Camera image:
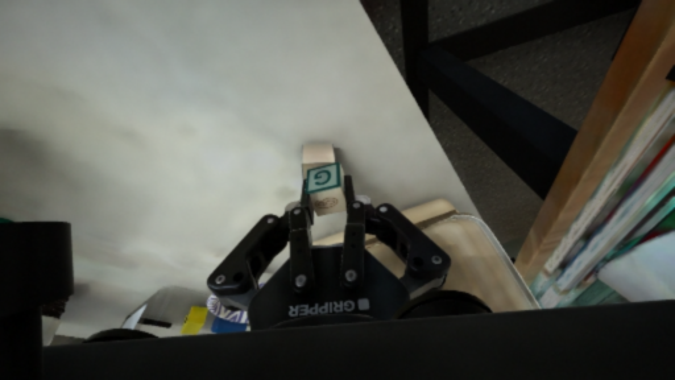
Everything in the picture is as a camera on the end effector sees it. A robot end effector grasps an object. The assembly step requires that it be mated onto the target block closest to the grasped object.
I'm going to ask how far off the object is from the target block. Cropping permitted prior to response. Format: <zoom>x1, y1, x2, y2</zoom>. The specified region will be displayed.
<zoom>250, 110, 390, 250</zoom>
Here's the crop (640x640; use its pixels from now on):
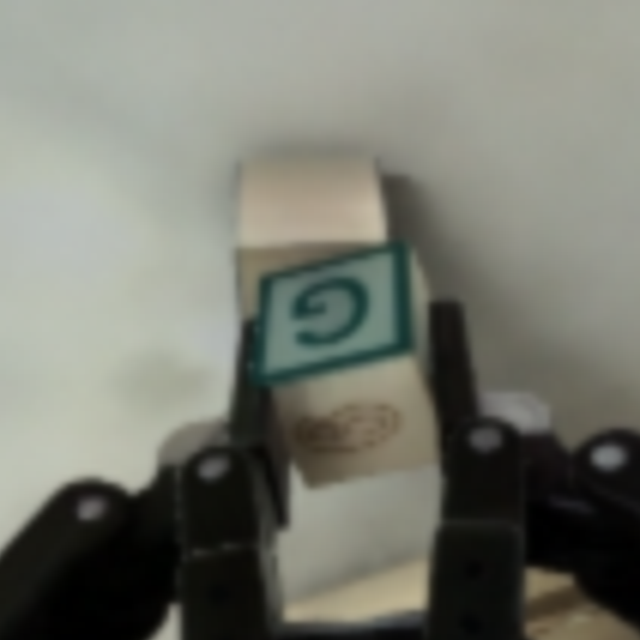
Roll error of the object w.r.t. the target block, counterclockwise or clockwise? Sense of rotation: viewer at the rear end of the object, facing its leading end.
counterclockwise
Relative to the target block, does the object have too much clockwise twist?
No.
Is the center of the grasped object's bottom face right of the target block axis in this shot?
yes
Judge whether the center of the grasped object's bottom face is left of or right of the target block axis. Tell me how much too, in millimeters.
right, 9 mm
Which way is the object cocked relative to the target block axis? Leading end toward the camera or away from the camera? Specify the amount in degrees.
toward, 3°
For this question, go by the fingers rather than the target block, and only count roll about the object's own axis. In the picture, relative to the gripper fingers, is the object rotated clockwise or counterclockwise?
It's rotated counterclockwise.
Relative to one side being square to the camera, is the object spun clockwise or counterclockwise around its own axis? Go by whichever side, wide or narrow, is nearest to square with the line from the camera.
counterclockwise
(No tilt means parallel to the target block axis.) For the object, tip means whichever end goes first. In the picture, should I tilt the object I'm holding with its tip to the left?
Yes
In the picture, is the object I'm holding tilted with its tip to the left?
No
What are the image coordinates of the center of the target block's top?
(313, 304)
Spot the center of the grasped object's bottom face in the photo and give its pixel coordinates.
(357, 311)
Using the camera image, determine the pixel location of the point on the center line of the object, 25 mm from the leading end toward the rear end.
(357, 406)
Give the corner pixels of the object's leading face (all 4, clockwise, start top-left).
(257, 274), (408, 236), (451, 345), (312, 376)
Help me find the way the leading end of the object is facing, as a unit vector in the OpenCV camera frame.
[-0.02, -0.72, 0.69]
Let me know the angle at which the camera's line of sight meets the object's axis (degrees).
43°
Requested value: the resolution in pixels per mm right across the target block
5.1
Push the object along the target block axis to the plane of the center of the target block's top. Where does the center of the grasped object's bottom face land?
(356, 301)
